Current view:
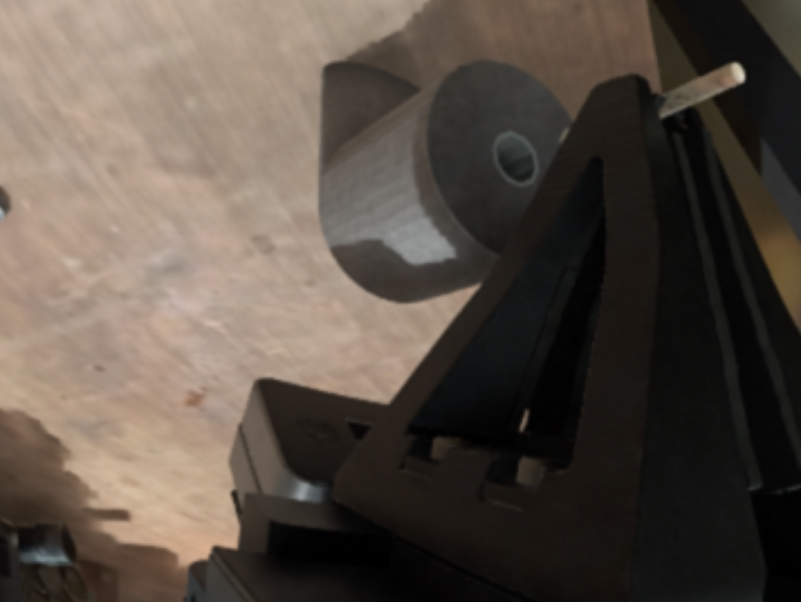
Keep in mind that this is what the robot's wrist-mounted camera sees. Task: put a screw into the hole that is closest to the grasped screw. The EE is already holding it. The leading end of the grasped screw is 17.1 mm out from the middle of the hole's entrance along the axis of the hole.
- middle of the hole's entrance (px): (516, 158)
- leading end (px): (573, 145)
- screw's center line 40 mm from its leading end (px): (736, 72)
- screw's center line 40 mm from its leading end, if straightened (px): (748, 60)
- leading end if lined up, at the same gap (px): (573, 130)
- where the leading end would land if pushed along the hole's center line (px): (515, 172)
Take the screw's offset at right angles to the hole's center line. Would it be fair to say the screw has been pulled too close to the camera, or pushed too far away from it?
pulled
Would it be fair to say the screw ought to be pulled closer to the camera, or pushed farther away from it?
pushed
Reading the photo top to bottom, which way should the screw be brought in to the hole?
Toward the top
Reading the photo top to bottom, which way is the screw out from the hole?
Toward the bottom
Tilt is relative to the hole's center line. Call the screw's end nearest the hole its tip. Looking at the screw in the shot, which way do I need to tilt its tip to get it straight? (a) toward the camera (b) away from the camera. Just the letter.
a
